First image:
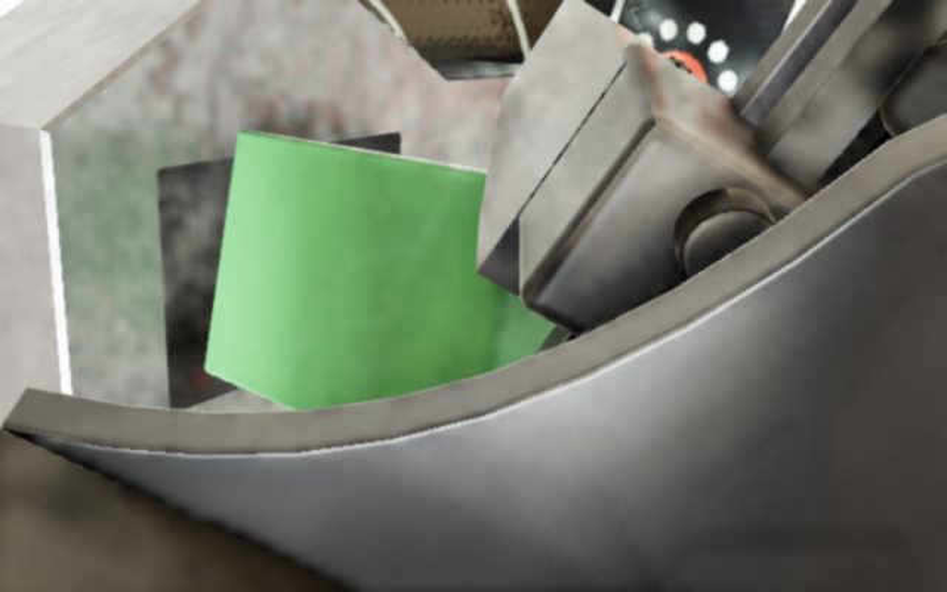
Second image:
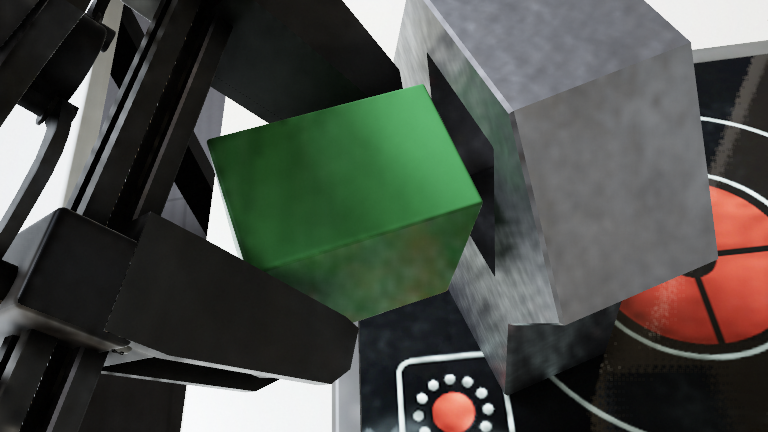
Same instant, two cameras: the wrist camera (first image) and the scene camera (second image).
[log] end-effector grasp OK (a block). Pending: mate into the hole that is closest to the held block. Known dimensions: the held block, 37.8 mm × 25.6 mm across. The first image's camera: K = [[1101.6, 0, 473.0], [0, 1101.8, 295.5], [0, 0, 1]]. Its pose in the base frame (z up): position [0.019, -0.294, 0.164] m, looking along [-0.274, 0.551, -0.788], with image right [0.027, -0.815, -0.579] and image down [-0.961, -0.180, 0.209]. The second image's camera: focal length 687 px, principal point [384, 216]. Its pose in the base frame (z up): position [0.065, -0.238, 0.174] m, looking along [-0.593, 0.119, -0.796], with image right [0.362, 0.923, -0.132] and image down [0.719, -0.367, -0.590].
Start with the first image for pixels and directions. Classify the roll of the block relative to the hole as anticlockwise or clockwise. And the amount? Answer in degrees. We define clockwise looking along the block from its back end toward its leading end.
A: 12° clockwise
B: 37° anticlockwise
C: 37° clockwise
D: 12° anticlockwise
A
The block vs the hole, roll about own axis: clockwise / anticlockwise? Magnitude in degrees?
12° clockwise
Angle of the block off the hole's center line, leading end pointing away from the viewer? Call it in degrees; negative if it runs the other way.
8
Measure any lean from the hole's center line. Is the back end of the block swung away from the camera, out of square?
No
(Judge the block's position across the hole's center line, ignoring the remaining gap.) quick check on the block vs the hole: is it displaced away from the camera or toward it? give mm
away from the camera, 4 mm
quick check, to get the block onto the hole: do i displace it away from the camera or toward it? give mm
toward the camera, 4 mm
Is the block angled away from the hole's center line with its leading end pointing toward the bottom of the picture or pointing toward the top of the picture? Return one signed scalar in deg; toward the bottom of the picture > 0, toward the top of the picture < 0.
-2
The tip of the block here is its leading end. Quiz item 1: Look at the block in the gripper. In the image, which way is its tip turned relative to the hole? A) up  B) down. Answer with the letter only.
A
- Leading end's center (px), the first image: [355, 260]
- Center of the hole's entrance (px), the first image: [295, 260]
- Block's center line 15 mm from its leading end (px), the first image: [447, 285]
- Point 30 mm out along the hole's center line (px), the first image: [511, 308]
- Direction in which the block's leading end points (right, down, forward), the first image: [-0.73, -0.21, 0.66]
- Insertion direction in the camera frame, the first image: [-0.82, -0.18, 0.55]
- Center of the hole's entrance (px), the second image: [462, 170]
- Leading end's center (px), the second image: [437, 195]
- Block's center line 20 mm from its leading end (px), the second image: [338, 225]
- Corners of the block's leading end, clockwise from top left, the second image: [423, 82], [484, 202], [448, 291], [402, 190]
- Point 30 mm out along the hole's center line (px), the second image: [313, 229]
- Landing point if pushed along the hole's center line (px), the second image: [464, 184]
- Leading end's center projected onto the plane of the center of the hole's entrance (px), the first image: [319, 252]
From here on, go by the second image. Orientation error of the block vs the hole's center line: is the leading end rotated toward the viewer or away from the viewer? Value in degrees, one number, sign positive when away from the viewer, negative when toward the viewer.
6
